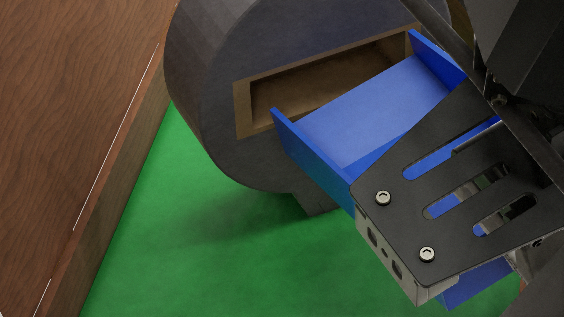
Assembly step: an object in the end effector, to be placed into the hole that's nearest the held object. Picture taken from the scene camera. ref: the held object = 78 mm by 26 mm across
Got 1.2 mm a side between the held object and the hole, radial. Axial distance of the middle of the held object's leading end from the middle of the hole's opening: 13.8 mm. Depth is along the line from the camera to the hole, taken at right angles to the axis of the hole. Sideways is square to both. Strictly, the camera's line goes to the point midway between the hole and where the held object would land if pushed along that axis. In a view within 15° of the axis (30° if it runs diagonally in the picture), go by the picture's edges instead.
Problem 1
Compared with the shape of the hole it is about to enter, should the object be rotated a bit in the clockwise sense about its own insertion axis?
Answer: Yes
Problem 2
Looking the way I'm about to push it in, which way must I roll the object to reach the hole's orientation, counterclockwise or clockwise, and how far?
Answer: Clockwise, 11°.
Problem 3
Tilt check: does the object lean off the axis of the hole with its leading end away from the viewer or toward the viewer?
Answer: away
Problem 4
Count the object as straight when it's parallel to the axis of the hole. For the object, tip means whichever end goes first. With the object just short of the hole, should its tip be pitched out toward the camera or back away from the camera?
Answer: Out toward the camera
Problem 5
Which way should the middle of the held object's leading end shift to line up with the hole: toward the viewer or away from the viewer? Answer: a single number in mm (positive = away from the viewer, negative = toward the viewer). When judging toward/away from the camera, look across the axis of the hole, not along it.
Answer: 0.6
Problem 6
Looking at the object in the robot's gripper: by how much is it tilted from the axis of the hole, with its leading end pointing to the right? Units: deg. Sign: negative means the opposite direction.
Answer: -6
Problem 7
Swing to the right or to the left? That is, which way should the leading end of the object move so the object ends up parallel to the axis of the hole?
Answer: right
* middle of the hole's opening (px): [329, 80]
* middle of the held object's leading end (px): [348, 90]
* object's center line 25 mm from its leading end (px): [376, 113]
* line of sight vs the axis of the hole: 45 degrees
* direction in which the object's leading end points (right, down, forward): [-0.45, -0.44, 0.77]
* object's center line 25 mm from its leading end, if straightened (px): [374, 121]
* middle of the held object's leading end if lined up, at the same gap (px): [343, 96]
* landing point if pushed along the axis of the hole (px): [335, 74]
